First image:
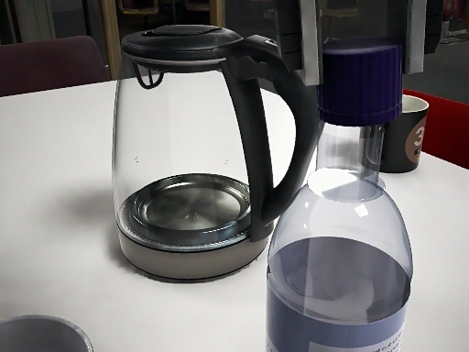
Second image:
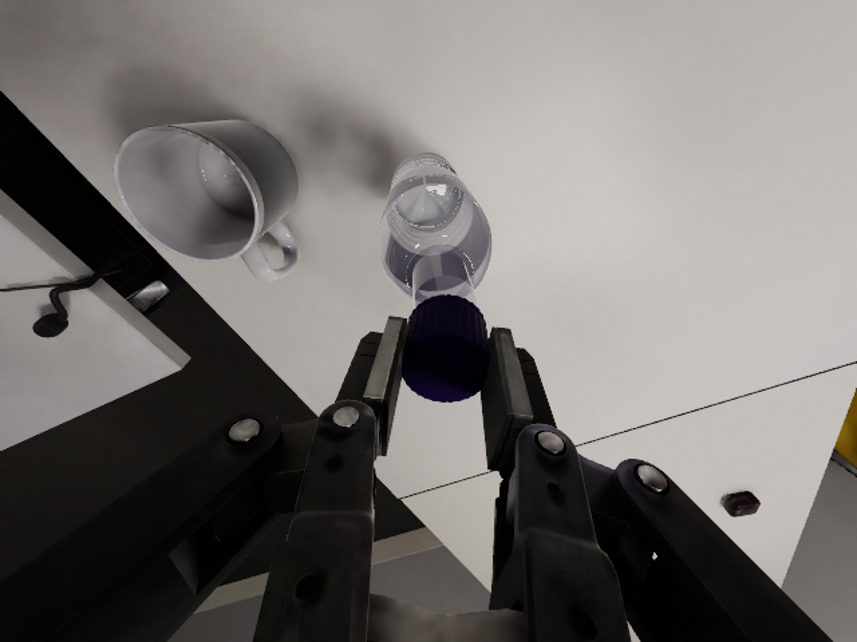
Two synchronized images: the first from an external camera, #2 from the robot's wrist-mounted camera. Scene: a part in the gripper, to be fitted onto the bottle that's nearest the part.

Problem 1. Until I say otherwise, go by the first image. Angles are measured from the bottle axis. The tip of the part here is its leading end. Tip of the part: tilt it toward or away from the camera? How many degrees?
Toward, 2°

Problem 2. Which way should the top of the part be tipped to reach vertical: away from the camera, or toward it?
away

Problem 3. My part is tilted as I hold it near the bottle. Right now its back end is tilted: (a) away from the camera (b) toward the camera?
b

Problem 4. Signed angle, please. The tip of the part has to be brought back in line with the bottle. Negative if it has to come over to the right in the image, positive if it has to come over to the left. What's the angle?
6°

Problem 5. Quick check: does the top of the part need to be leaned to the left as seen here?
No.

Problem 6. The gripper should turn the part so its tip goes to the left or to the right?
So the tip goes to the left.

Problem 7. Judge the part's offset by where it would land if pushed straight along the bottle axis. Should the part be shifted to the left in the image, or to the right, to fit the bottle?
It should be shifted to the left.

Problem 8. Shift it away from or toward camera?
Away

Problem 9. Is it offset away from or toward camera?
Toward

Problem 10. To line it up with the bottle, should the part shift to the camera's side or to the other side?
the other side
